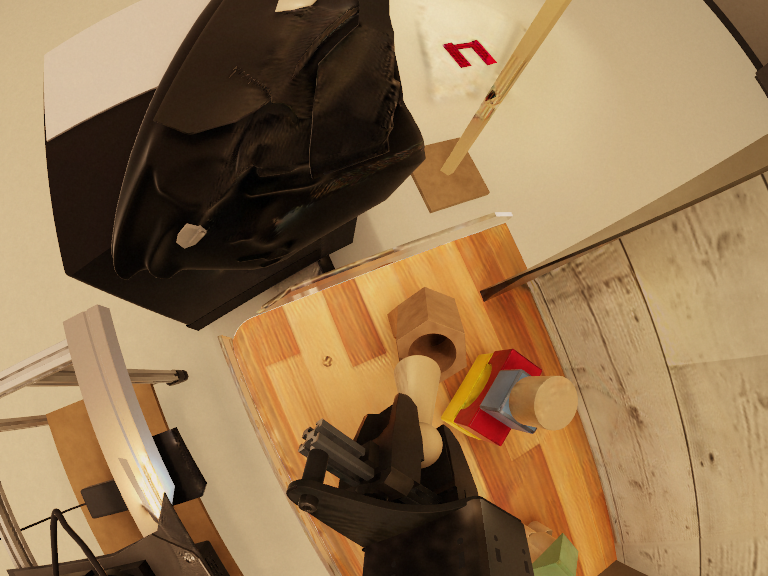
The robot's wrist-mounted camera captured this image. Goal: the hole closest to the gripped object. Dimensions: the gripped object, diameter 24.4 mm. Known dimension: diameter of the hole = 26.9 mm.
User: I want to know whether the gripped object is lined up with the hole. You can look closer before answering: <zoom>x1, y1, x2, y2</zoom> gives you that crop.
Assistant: <zoom>360, 300, 500, 440</zoom>
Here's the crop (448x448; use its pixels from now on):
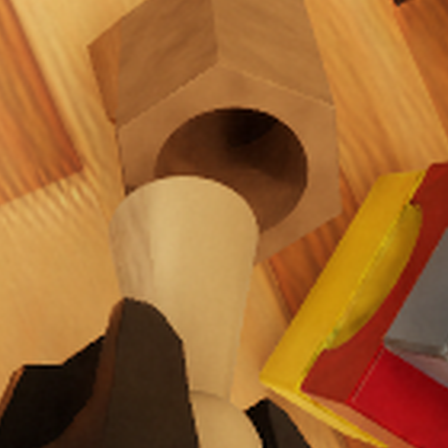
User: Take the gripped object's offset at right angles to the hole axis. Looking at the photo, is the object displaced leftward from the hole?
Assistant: Yes
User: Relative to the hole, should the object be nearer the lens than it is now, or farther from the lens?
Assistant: Nearer
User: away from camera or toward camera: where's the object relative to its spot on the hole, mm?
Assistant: away from camera, 1.2 mm
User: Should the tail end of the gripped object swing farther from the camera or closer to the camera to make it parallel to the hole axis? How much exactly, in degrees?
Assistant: Closer, 5°
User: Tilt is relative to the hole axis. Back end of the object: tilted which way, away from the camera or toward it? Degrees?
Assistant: Away from the camera, 5°
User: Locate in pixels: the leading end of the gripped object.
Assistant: (182, 234)
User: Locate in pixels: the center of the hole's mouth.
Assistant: (231, 175)
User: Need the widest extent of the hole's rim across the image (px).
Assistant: 155 px
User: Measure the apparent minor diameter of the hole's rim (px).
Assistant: 131 px
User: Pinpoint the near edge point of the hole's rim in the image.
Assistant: (227, 107)
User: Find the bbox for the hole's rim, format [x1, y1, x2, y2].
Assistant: [154, 107, 308, 239]
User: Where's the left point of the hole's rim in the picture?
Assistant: (154, 181)
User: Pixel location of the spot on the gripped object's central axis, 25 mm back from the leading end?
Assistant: (185, 340)
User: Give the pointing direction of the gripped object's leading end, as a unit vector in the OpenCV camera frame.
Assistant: [0.06, -0.43, 0.90]
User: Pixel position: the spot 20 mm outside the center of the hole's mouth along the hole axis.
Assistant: (238, 240)
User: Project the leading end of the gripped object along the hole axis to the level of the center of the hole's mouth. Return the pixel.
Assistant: (181, 185)
